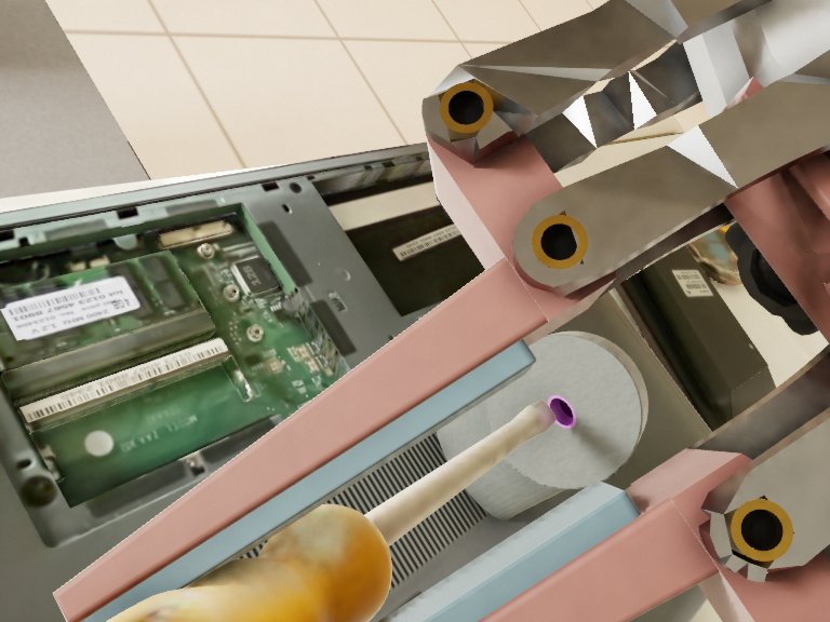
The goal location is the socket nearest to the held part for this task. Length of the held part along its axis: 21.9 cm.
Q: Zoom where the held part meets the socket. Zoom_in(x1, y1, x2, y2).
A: zoom_in(500, 360, 610, 470)
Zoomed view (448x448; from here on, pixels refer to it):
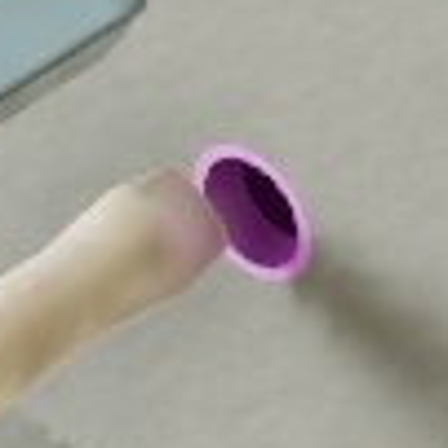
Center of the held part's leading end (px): (198, 206)
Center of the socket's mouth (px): (251, 212)
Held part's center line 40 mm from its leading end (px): (45, 320)
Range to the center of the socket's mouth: 24.3 cm
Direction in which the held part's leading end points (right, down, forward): [0.40, -0.06, 0.91]
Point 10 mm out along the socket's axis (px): (226, 231)
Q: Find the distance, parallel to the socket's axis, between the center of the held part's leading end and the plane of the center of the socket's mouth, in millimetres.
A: Can't tell exactly when looking along the axis: roughly 0 to 15 mm. A look from the side would help.
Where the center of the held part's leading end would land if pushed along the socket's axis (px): (208, 199)
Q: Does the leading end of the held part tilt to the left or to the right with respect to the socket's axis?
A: Right
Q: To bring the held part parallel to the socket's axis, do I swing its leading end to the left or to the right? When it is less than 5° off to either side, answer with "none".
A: none
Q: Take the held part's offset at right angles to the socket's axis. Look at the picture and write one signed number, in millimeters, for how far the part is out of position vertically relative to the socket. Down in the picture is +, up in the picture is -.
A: -0.9 mm
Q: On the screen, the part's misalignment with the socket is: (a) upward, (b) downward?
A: (a) upward
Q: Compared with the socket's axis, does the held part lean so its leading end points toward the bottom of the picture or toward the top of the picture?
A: Up
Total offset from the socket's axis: 3.4 mm
